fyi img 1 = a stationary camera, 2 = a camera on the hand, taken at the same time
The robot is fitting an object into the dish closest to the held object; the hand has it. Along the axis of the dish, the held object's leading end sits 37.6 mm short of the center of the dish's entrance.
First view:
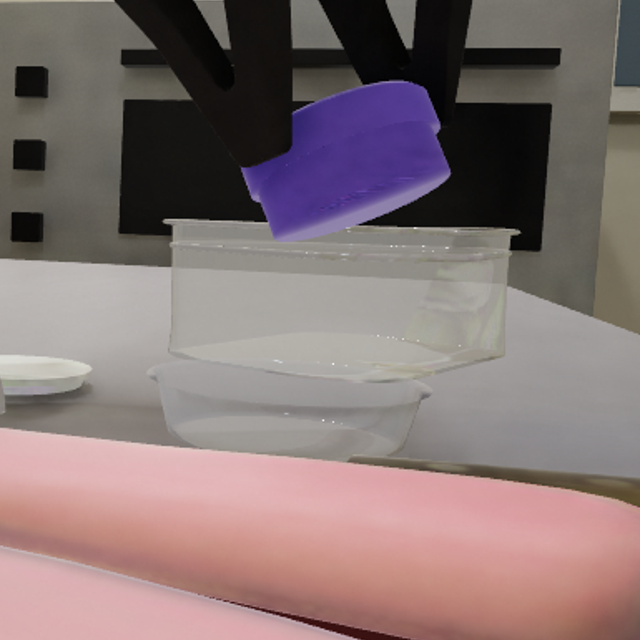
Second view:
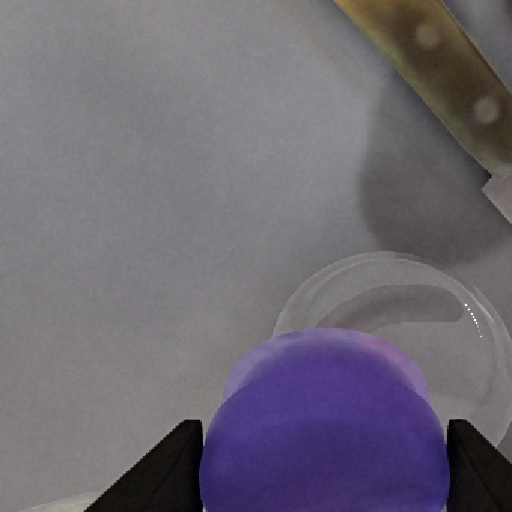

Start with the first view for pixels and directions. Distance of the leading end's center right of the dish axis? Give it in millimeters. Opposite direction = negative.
13
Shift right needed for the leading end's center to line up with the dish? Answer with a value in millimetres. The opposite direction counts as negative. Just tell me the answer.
-13
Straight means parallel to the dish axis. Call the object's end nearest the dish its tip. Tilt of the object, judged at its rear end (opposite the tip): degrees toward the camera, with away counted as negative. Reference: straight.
-11.2°
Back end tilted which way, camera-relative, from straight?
Away from the camera.
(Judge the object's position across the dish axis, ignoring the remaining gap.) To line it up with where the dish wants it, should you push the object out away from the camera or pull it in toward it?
Push out
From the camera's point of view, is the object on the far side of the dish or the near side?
The near side
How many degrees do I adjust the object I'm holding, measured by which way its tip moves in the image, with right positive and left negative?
-22.9°
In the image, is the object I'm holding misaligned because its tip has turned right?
Yes
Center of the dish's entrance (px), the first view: (286, 380)
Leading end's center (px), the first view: (360, 207)
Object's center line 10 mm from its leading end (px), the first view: (343, 162)
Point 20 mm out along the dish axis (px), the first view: (291, 287)
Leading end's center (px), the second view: (326, 401)
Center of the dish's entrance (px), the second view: (389, 373)
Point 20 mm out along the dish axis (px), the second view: (379, 415)
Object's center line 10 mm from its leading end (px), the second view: (325, 450)
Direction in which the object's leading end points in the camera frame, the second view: [-0.01, -0.49, 0.87]
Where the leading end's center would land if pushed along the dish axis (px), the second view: (358, 325)
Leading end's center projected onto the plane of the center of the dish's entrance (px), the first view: (349, 387)
